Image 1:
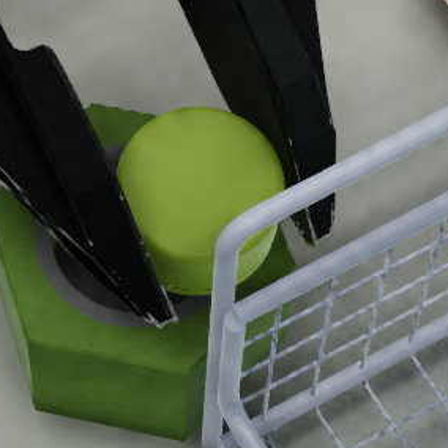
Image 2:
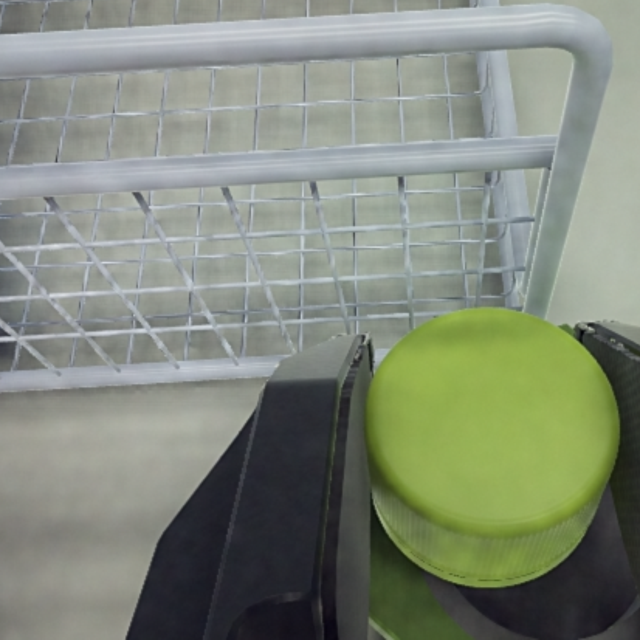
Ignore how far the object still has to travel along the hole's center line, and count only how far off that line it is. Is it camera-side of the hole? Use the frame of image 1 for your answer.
No.
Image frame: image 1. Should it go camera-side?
Yes.
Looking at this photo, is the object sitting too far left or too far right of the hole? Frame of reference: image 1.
It's sitting too far right.
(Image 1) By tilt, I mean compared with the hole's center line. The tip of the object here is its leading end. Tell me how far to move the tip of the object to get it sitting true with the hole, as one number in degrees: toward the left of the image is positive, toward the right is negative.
-3°
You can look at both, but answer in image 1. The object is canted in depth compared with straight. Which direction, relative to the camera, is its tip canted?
Away from the camera
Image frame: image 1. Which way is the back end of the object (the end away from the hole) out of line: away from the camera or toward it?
Toward it
